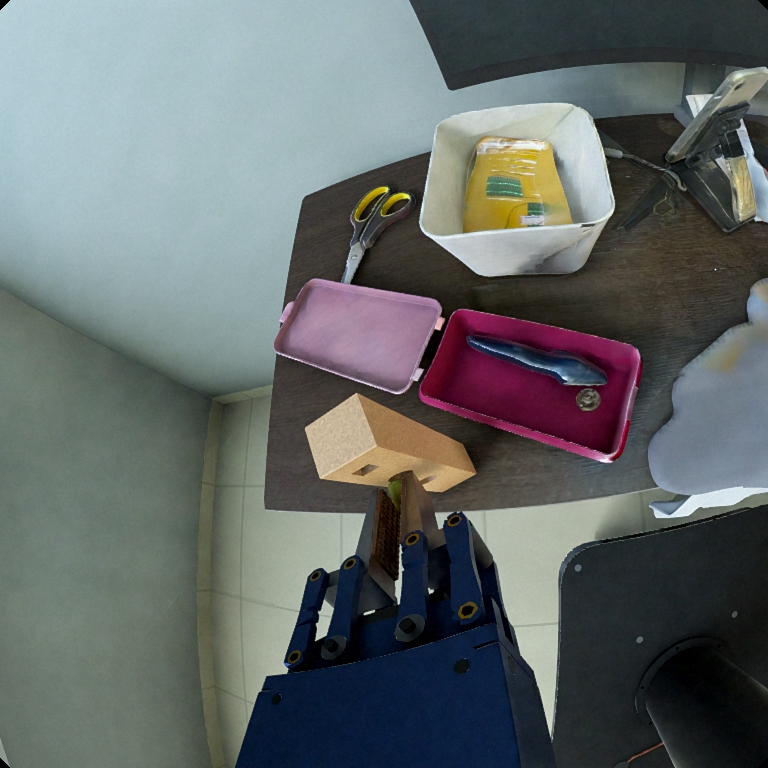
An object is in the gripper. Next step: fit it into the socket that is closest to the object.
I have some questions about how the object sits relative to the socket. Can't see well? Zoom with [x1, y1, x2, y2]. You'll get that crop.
[350, 420, 450, 520]
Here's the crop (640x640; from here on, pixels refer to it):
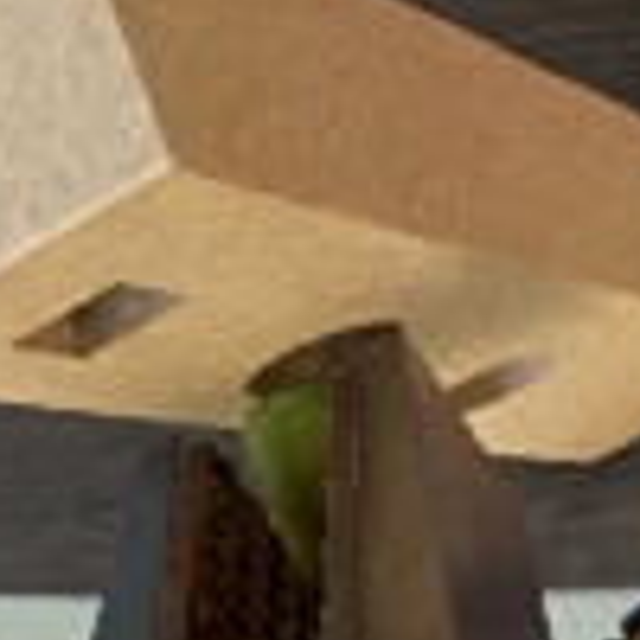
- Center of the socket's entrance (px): [325, 360]
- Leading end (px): [304, 397]
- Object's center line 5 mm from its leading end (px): [324, 447]
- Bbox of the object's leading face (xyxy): [237, 366, 371, 427]
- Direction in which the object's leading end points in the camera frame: [-0.34, -0.80, 0.50]
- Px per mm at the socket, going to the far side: 3.0
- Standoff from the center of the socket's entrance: 1.3 mm
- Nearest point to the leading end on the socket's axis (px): [330, 374]
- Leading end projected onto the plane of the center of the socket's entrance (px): [299, 383]

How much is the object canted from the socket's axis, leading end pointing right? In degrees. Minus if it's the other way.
1

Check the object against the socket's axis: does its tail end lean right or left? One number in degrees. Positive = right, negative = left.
-1

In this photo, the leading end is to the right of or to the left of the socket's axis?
Left

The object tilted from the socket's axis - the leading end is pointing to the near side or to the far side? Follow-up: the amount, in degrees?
0°
